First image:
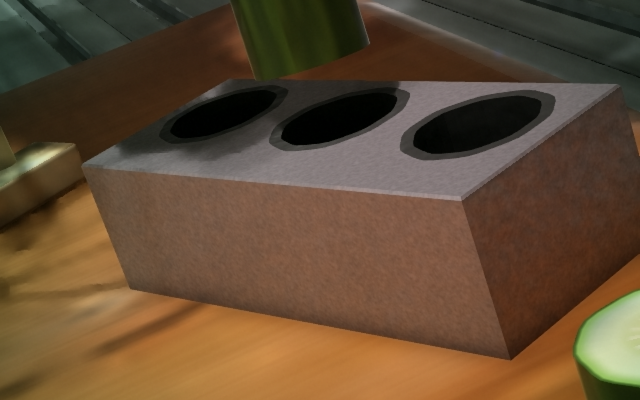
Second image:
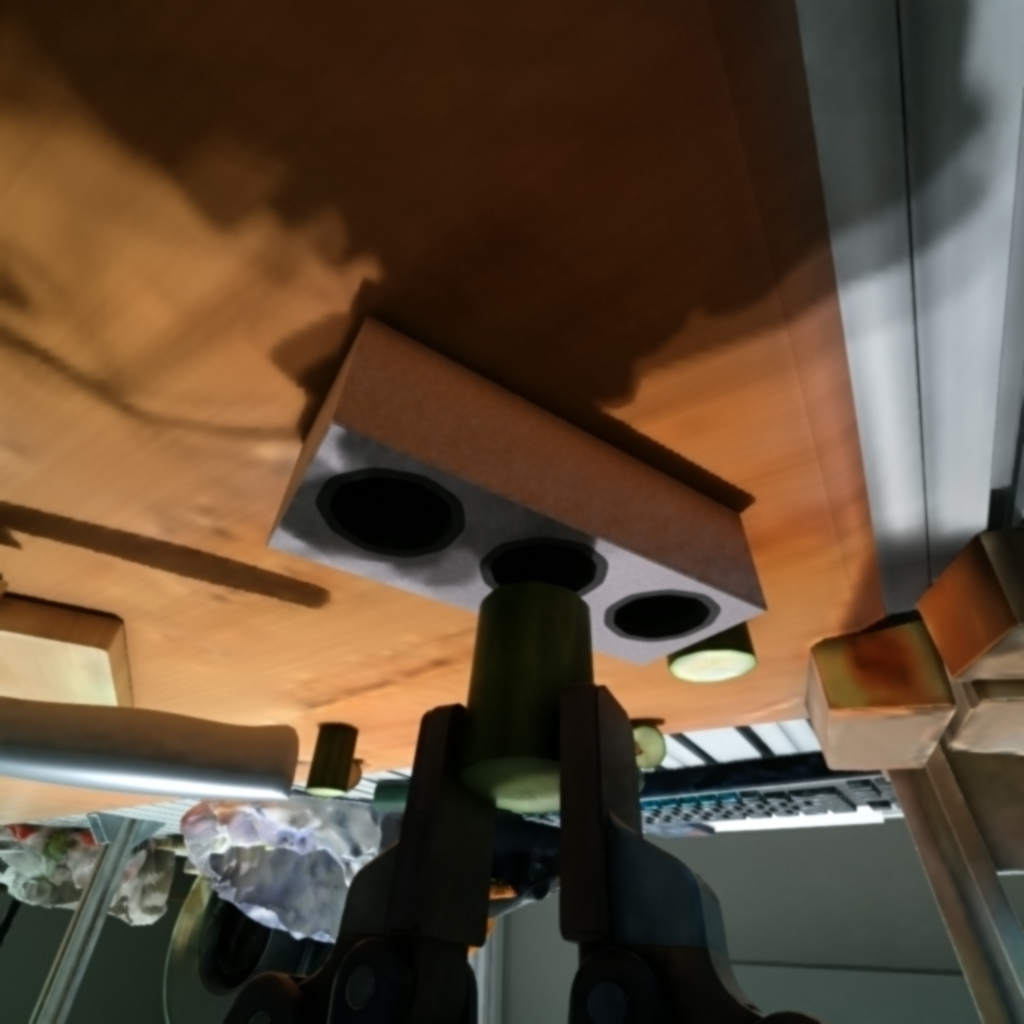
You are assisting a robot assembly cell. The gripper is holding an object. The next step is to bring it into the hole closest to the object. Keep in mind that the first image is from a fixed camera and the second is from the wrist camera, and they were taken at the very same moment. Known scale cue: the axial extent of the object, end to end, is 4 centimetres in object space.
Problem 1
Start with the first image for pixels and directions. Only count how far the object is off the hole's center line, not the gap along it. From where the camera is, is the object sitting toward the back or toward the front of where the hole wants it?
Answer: back
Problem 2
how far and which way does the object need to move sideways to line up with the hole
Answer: 1.7 mm right
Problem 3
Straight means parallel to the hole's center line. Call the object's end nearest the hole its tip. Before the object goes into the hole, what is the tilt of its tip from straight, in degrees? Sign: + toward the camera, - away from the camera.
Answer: +10°
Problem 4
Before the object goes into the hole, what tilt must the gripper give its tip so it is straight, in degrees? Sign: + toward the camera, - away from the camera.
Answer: -10°
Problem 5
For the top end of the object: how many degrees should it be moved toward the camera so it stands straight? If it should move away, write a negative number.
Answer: +10°
